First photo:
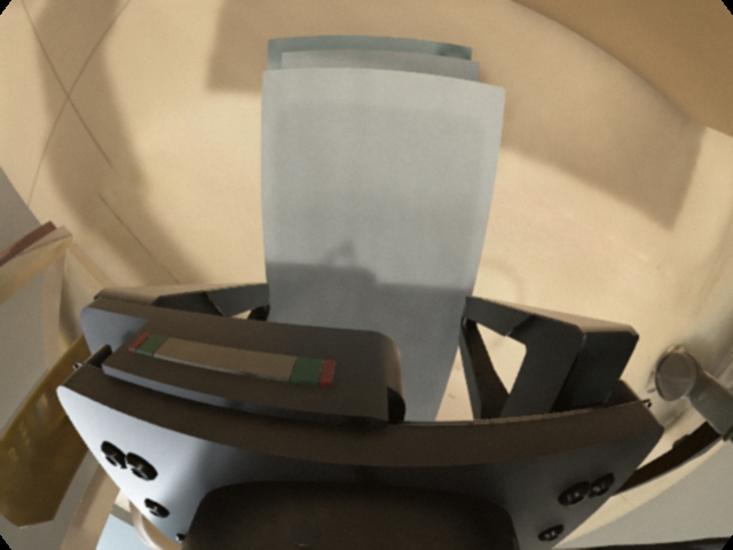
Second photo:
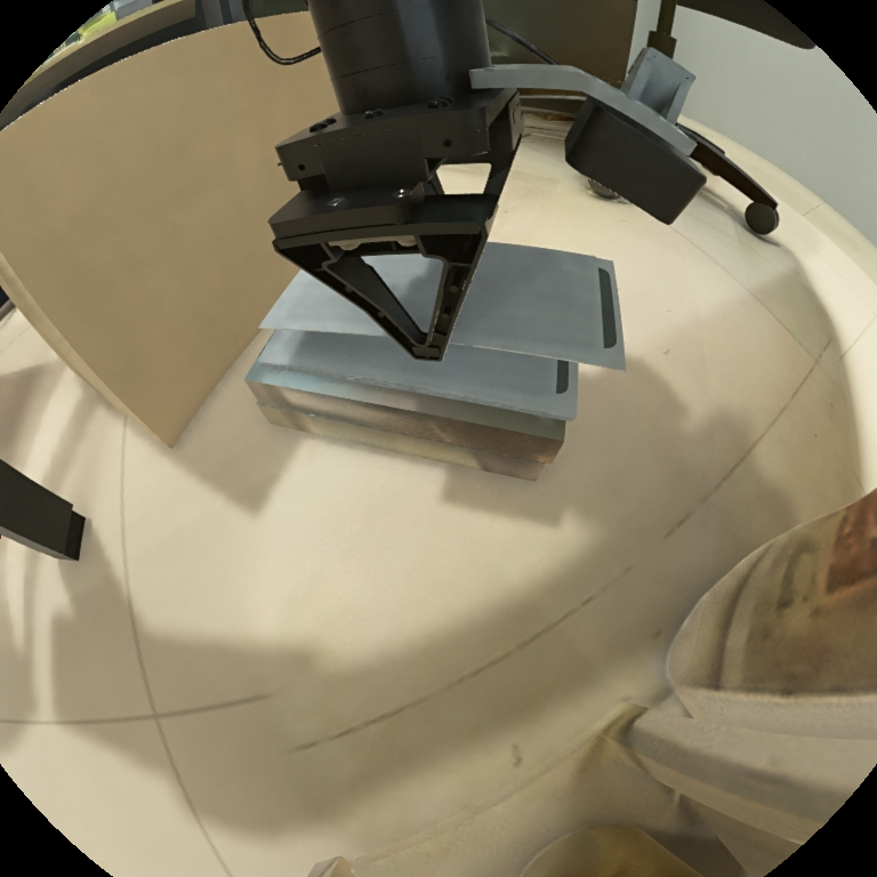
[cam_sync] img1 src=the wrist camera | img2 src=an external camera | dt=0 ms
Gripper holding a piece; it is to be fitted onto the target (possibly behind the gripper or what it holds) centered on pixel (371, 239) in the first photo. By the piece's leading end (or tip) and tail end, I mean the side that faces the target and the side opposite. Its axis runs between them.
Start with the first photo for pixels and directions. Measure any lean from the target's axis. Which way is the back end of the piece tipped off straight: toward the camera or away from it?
The back end is tipped toward the camera.
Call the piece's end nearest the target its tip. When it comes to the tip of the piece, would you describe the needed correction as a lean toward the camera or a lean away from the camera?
Toward
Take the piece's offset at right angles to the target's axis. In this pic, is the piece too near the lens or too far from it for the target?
Too far
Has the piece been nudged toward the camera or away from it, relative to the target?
Away from it
